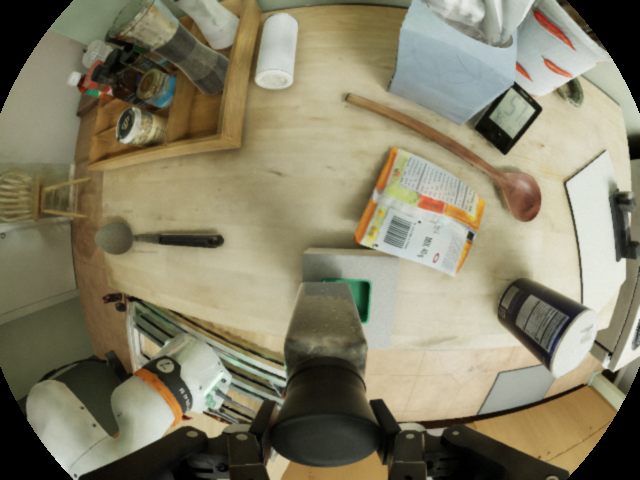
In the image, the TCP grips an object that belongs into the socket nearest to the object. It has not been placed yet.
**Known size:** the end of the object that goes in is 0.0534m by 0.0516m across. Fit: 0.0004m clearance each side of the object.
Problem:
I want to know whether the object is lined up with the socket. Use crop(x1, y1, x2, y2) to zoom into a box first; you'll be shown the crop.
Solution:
crop(150, 190, 400, 440)
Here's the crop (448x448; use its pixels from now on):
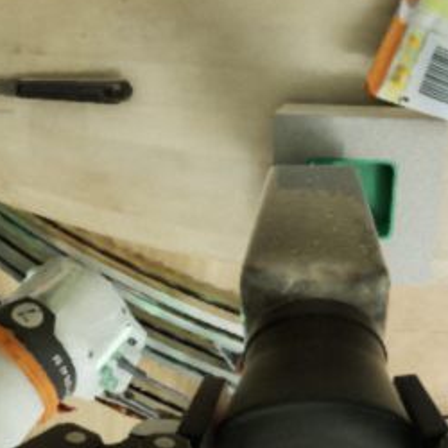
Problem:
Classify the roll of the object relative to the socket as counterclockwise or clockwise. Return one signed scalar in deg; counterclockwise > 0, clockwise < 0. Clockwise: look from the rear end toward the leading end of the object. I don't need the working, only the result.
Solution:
0.2
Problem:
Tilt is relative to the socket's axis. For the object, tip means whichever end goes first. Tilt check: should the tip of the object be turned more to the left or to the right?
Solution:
right
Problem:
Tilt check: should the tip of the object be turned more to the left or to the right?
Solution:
right
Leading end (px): (313, 203)
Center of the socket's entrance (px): (349, 200)
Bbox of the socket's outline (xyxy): [307, 159, 395, 238]
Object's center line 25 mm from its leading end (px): (313, 221)
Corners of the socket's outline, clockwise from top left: (308, 159), (395, 163), (389, 238), (307, 233)
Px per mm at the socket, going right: 1.6
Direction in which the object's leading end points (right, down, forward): [0.02, -0.15, 0.99]
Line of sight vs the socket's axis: 22.8°
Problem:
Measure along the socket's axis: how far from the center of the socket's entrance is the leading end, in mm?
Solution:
Can't tell exactly from this far: roughly 0 to 21 mm. A closer look would help.
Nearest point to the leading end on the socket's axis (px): (348, 211)
